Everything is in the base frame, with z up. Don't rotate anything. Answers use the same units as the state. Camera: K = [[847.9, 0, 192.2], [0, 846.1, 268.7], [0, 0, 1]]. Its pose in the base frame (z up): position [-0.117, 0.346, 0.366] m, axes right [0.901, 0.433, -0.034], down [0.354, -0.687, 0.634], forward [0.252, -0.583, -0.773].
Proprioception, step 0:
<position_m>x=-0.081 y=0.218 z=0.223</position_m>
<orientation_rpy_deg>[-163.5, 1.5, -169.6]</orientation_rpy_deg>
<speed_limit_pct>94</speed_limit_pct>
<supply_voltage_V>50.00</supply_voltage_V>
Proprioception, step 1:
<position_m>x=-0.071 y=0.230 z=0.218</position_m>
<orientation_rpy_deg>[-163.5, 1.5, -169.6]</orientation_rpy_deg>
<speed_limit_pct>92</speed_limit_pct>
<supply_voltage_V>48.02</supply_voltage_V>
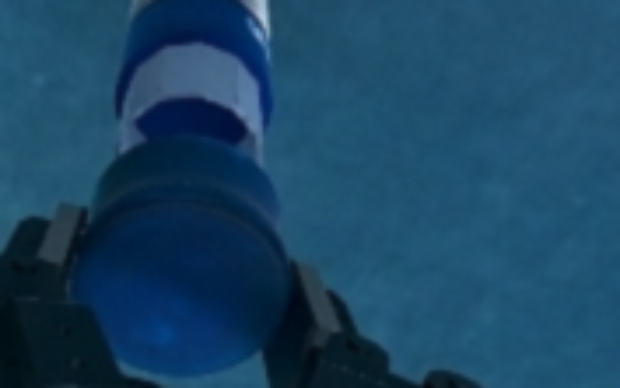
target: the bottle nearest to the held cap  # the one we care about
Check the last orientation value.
[-163.5, 1.5, -169.6]

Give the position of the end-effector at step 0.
x=-0.081 y=0.218 z=0.223

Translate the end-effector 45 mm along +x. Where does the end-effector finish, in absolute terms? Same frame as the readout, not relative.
x=-0.026 y=0.230 z=0.218

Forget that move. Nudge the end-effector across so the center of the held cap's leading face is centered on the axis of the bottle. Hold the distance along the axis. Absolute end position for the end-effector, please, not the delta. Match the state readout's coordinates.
x=-0.072 y=0.233 z=0.218
